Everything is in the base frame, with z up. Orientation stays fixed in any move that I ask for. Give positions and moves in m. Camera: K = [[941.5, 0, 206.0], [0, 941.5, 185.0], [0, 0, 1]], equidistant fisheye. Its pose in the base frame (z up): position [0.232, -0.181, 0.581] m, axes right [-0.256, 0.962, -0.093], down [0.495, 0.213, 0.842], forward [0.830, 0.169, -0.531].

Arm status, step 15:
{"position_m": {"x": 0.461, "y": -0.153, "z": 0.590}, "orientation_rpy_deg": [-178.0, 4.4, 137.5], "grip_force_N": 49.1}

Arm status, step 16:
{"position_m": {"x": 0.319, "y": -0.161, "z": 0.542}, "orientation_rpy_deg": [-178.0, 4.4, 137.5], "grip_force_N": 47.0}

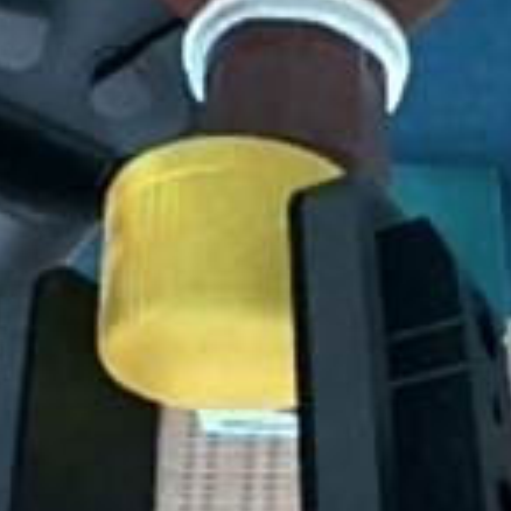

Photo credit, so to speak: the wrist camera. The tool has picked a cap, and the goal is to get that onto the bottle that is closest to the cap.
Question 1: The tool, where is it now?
{"x": 0.319, "y": -0.161, "z": 0.542}
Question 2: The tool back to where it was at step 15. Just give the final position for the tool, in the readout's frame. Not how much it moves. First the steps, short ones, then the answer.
Now at {"x": 0.319, "y": -0.161, "z": 0.542}
Move by {"x": 0.142, "y": 0.008, "z": 0.048}
x: 0.319 + 0.142 = 0.461
y: -0.161 + 0.008 = -0.153
z: 0.542 + 0.048 = 0.590
Answer: {"x": 0.461, "y": -0.153, "z": 0.590}
